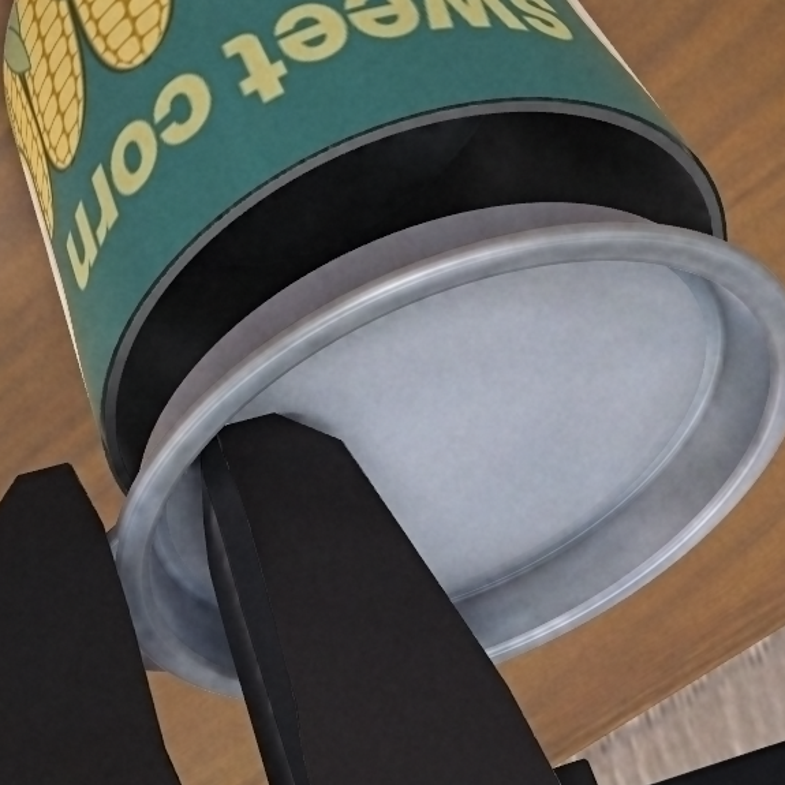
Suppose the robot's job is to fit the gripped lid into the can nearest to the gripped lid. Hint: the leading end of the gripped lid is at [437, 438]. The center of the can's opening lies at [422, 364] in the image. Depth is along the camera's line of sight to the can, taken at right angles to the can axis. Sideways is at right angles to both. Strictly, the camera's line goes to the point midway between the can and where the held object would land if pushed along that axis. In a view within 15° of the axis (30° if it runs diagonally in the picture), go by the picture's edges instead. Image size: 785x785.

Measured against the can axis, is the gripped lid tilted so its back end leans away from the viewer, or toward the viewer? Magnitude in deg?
away, 1°
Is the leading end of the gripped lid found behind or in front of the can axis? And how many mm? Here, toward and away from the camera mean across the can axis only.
behind, 0.4 mm
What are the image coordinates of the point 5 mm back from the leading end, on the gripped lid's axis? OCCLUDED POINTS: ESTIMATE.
[456, 478]
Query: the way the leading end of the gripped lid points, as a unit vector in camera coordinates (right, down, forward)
[-0.30, -0.73, 0.61]
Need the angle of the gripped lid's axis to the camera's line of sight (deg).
56°
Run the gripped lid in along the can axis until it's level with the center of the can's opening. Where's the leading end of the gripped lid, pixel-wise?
[406, 375]
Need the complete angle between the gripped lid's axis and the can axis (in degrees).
1°
